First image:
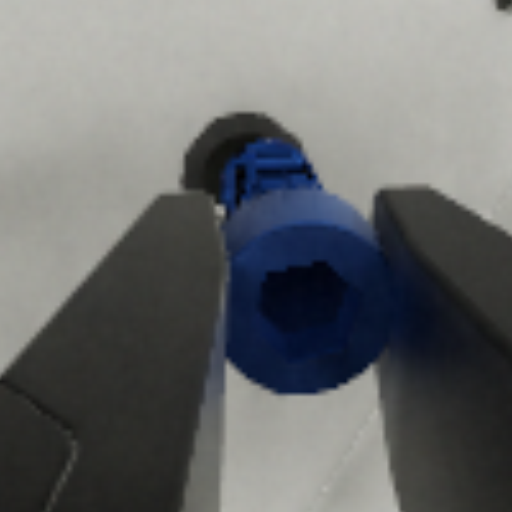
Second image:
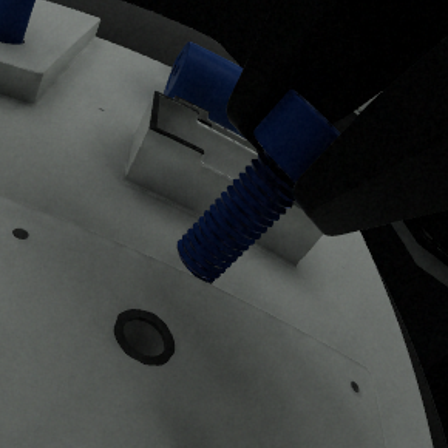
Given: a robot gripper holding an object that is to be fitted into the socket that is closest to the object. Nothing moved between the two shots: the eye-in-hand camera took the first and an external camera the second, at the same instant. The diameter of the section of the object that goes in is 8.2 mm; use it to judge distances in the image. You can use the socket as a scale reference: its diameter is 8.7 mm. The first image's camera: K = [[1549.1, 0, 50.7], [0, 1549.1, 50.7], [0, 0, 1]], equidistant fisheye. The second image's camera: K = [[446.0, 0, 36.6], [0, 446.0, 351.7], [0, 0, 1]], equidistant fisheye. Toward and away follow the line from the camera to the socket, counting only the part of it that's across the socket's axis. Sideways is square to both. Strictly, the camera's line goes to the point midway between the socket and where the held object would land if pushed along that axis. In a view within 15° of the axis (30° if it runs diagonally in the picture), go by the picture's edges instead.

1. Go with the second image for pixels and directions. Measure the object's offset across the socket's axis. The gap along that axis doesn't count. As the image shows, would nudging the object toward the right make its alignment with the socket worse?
No
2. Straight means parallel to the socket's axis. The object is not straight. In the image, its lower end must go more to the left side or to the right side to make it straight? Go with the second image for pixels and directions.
right
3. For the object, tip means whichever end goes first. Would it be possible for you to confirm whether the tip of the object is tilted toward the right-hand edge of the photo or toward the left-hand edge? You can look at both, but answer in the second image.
It is tilted toward the left-hand edge.
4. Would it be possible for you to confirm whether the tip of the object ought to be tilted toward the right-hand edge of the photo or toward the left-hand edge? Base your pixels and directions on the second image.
It ought to be tilted toward the right-hand edge.
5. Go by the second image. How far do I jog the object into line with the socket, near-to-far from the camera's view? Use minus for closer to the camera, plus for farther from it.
+2.5 mm
